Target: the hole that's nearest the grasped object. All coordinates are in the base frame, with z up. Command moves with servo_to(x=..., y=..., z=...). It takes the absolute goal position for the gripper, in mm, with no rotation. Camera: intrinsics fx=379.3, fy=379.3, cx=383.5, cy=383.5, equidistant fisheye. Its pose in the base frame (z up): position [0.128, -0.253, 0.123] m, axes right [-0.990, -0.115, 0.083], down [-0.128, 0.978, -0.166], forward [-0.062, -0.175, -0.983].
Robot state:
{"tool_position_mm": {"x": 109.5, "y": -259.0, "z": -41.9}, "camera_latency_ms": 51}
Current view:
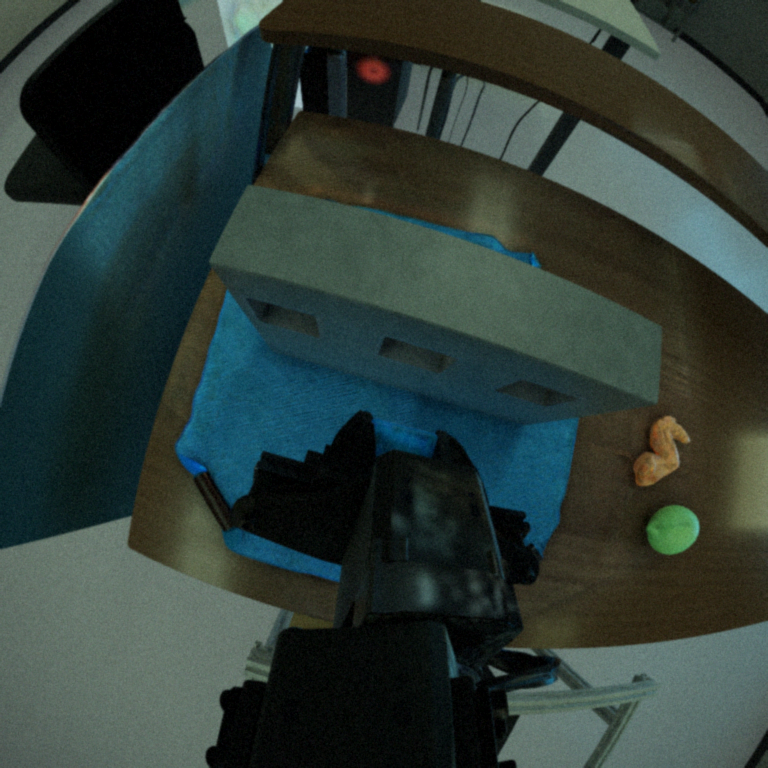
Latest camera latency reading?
51 ms
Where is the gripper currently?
{"x": 109.5, "y": -259.0, "z": -41.9}
